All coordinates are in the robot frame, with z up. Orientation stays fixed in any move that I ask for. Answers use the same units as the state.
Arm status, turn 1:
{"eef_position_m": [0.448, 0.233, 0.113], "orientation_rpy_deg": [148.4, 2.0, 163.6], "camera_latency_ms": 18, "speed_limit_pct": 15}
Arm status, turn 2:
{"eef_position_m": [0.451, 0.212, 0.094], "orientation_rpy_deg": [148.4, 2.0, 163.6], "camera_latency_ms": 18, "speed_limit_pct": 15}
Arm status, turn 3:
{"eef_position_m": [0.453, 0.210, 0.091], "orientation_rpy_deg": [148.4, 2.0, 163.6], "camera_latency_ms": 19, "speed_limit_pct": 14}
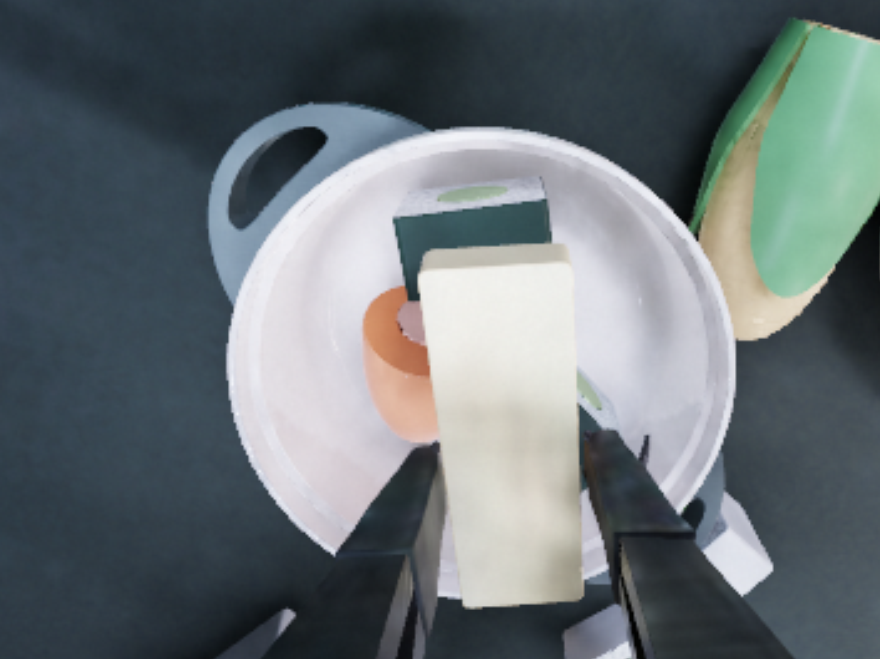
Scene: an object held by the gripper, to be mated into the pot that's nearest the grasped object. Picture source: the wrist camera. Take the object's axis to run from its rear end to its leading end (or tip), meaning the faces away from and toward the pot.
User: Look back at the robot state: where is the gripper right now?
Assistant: [0.453, 0.210, 0.091]

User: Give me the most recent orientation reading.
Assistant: [148.4, 2.0, 163.6]
